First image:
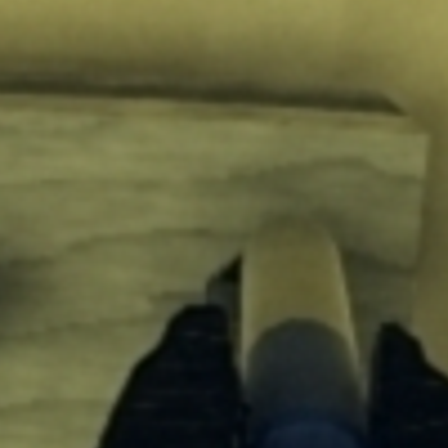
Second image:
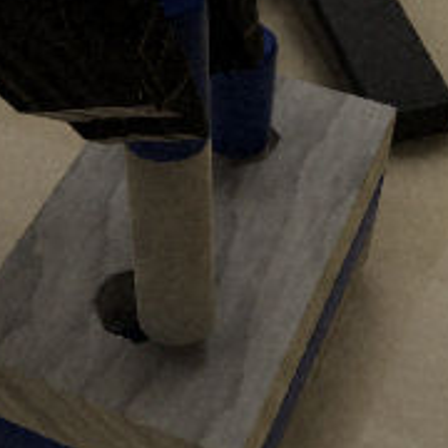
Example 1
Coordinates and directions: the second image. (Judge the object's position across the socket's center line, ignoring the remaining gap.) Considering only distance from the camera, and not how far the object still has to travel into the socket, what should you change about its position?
Move it farther from the camera
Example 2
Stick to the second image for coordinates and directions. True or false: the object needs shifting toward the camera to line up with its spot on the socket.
False
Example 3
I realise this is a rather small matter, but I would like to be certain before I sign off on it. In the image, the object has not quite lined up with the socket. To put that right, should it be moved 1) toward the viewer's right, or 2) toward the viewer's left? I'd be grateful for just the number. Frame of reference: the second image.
2
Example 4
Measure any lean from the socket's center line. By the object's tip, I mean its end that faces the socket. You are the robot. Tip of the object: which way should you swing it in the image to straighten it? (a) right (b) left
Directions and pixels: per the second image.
b
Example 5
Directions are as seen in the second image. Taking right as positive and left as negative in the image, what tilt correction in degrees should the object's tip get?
-4°
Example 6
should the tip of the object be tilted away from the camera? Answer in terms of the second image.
yes
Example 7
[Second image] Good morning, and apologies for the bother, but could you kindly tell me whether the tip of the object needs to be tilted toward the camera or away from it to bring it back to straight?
Away
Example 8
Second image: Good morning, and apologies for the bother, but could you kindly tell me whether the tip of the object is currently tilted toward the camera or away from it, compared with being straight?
Toward
